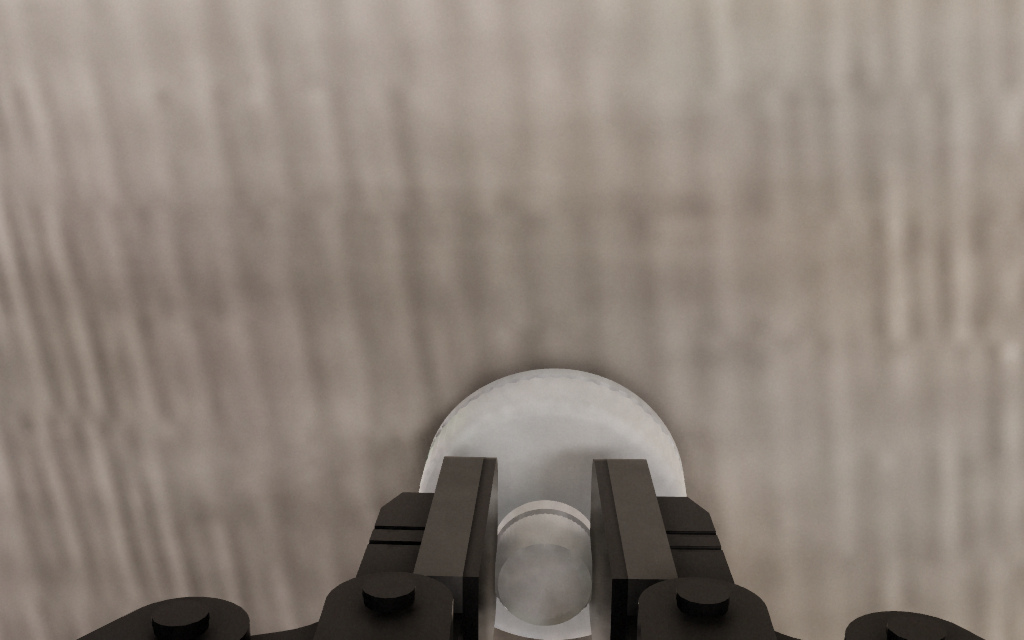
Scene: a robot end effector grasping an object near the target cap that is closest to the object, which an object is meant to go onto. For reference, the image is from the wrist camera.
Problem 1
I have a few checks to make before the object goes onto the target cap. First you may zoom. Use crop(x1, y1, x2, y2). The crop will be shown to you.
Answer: crop(340, 160, 820, 640)
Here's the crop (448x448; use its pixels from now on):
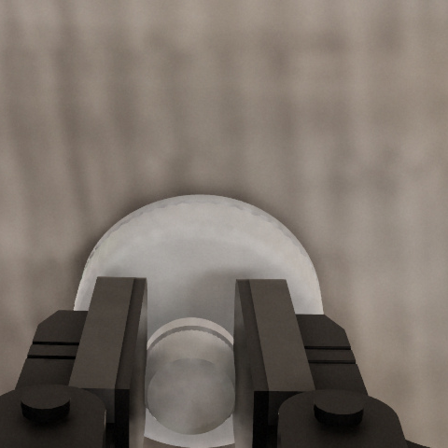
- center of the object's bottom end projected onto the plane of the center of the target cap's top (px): (192, 342)
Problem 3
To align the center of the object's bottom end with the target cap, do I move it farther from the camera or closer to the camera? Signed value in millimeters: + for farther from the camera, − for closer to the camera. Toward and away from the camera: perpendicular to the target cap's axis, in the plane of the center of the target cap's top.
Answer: 0.1
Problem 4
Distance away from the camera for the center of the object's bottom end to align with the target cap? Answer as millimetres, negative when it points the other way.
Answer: 0.1
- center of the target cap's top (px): (196, 343)
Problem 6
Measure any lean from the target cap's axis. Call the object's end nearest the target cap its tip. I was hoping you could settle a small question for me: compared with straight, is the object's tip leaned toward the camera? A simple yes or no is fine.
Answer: No
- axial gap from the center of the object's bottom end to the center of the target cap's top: 5.5 mm
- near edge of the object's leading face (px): (194, 316)
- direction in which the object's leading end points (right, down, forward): [0.04, -0.30, 0.95]
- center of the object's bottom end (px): (191, 361)
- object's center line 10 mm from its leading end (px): (190, 396)
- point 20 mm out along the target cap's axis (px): (193, 416)
